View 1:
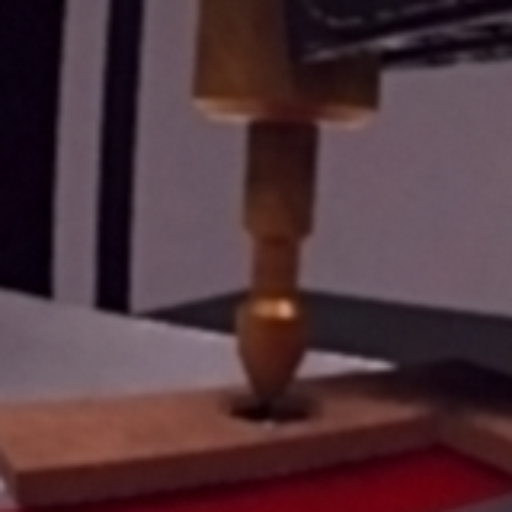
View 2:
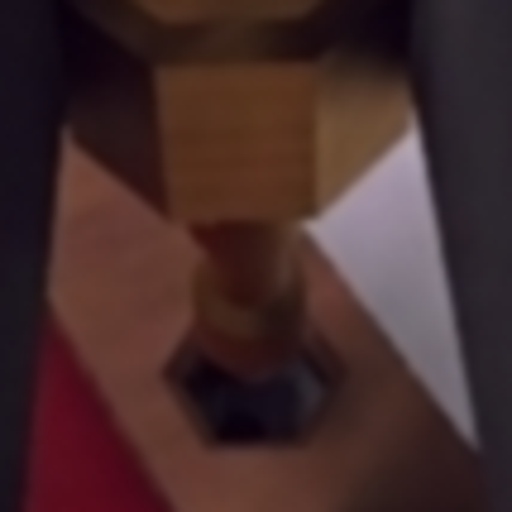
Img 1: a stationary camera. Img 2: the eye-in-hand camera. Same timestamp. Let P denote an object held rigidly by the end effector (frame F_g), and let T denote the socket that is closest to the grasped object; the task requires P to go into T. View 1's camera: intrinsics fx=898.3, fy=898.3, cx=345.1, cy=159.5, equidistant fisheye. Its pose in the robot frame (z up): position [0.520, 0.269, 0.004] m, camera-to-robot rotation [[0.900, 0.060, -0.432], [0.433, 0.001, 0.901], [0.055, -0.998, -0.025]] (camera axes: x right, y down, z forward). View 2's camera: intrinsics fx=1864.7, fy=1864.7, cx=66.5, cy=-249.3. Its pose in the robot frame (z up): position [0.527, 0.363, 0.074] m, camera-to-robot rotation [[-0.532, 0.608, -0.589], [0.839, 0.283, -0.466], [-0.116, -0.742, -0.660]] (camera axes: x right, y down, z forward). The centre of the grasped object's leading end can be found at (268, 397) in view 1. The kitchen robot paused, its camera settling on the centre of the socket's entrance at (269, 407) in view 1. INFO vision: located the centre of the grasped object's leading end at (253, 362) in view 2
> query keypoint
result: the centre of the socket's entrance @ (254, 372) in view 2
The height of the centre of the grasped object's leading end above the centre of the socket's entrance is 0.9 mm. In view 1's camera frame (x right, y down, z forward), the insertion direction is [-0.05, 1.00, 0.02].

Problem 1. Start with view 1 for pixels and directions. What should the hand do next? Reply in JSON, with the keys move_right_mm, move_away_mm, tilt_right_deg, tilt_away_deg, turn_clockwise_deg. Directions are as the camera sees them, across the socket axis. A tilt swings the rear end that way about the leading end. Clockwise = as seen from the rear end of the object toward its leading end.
{"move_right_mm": 0.1, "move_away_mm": 0.0, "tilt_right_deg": 0, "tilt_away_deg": -1, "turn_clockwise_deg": 0}
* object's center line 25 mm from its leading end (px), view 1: (285, 103)
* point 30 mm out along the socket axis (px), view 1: (286, 53)
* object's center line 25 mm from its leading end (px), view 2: (237, 75)
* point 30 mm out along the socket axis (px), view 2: (219, 14)
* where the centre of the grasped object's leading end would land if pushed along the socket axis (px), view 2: (254, 371)
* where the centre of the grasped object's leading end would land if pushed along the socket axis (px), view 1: (268, 407)
